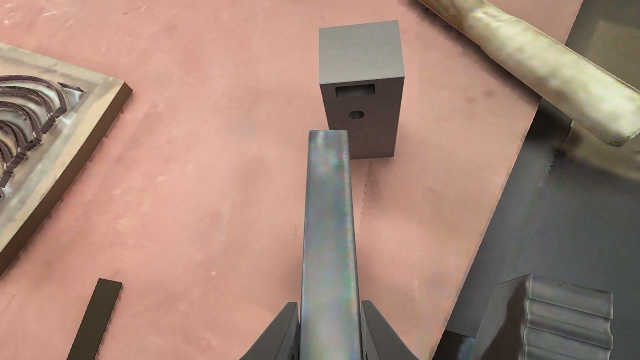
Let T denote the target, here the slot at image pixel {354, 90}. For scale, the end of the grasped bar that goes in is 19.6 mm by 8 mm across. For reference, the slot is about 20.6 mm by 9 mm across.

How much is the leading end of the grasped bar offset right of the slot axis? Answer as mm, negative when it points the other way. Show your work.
Leading end at [328, 135], slot at [354, 90]
Gap along the axis ≈ 23.3 mm
Pushed straight in, it lands at [327, 96]
Its miss has a component of 27.5 px left
Scale that way ≈ 1.91 px/mm
Offset = 27.5 / 1.91 = 14.4 mm
Answer: -14.4

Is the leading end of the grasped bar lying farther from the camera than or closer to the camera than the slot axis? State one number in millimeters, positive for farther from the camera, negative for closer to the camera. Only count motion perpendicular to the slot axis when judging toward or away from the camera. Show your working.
Leading end at [328, 135], slot at [354, 90]
Gap along the axis ≈ 23.3 mm
Pushed straight in, it lands at [327, 96]
Its miss has a component of 4.4 px farther from the camera
Scale that way ≈ 1.16 px/mm
Offset = 4.4 / 1.16 = 3.8 mm
Answer: +3.8

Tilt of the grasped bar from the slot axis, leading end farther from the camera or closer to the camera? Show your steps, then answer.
If it were straight, the grasped bar would be seen about 60° from end-on
It's seen about 40° from end-on
Its back end leans 60 - 40 = 20° closer to the camera, so its leading end points farther from the camera
Answer: Farther

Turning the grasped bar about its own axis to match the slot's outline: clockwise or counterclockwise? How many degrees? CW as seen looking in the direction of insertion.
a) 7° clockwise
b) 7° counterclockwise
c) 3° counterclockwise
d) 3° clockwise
b

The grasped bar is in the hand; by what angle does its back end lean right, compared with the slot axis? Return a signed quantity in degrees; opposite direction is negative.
+1

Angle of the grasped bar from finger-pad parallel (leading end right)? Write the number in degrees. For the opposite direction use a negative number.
0

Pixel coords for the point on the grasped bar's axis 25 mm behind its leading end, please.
[328, 170]

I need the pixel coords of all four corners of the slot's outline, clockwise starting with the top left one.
[334, 87], [375, 83], [374, 94], [335, 97]

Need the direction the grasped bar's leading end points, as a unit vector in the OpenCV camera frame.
[0.01, -0.74, 0.68]

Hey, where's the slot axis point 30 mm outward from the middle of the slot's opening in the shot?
[357, 141]
